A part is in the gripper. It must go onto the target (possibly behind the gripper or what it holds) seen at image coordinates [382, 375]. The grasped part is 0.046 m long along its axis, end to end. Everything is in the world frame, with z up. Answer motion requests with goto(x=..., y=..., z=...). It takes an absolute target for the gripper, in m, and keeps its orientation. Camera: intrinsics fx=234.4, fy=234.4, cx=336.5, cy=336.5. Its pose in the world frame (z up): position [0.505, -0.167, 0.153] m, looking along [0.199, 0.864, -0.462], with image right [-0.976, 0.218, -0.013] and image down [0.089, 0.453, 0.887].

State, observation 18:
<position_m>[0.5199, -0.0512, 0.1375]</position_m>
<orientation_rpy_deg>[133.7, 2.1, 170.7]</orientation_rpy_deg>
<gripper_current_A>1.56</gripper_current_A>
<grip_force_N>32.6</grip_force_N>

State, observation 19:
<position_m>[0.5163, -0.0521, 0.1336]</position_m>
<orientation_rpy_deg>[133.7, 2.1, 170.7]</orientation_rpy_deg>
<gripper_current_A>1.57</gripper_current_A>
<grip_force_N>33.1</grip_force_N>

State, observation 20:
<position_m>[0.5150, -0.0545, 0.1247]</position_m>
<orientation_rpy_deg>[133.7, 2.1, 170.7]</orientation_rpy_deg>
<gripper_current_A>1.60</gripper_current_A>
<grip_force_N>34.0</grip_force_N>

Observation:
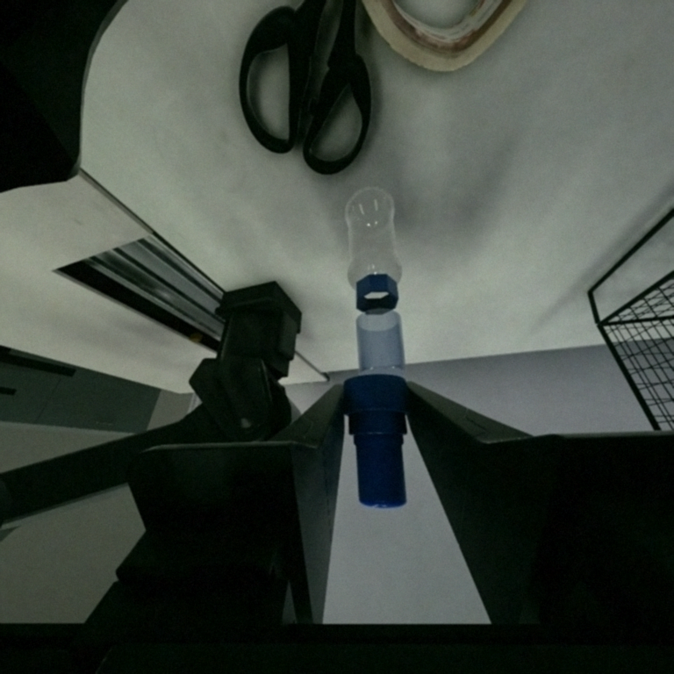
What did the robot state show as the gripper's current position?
[0.5150, -0.0545, 0.1247]
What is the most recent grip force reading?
34.0 N
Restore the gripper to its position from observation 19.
goto(x=0.5163, y=-0.0521, z=0.1336)
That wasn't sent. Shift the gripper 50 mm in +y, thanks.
goto(x=0.5150, y=-0.0045, z=0.1247)
